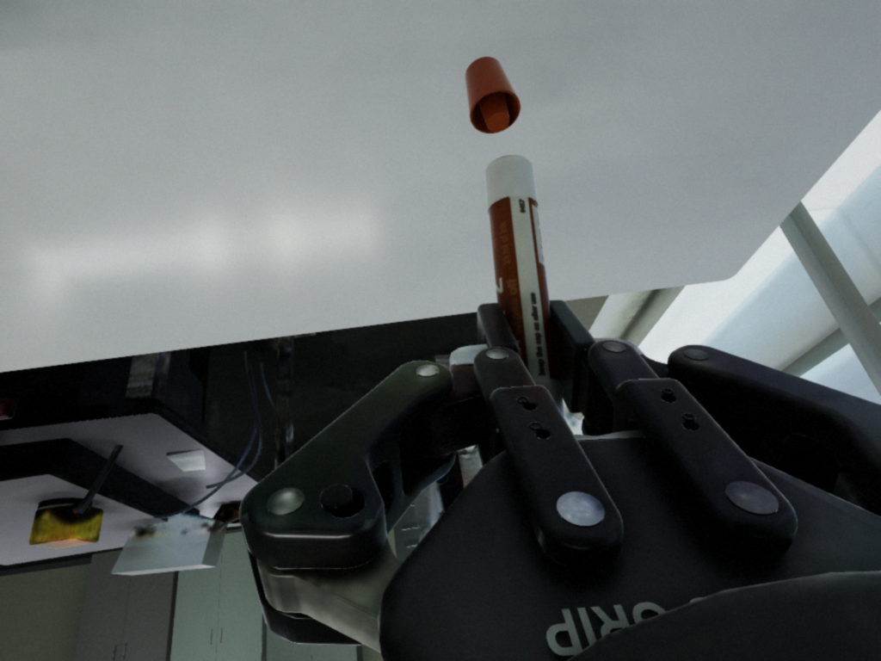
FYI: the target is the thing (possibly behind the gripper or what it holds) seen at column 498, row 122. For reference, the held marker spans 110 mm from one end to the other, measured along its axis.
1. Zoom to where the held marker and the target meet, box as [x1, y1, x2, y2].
[400, 80, 600, 280]
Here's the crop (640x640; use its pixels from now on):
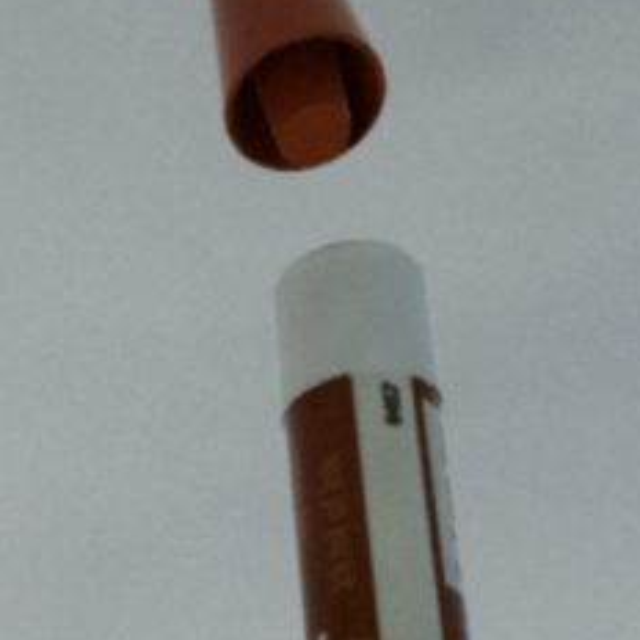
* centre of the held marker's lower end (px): (347, 287)
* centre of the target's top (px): (315, 137)
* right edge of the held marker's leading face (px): (426, 269)
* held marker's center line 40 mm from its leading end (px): (382, 605)
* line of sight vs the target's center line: 41 deg
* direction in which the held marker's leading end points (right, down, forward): [-0.05, -0.94, 0.33]
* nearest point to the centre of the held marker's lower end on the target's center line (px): (344, 233)
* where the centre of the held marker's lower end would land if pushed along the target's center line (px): (319, 191)
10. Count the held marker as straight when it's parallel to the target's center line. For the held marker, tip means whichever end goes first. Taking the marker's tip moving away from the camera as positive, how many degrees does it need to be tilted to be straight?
8°
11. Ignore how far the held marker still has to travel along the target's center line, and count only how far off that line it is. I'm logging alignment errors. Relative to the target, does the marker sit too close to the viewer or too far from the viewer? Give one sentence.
It sits too far from the viewer.
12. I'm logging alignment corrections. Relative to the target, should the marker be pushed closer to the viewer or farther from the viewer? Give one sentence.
It should be pushed closer to the viewer.
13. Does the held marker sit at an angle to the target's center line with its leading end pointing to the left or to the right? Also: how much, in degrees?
right, 9 deg
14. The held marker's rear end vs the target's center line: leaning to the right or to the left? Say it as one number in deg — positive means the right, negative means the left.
-9
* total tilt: 11 deg
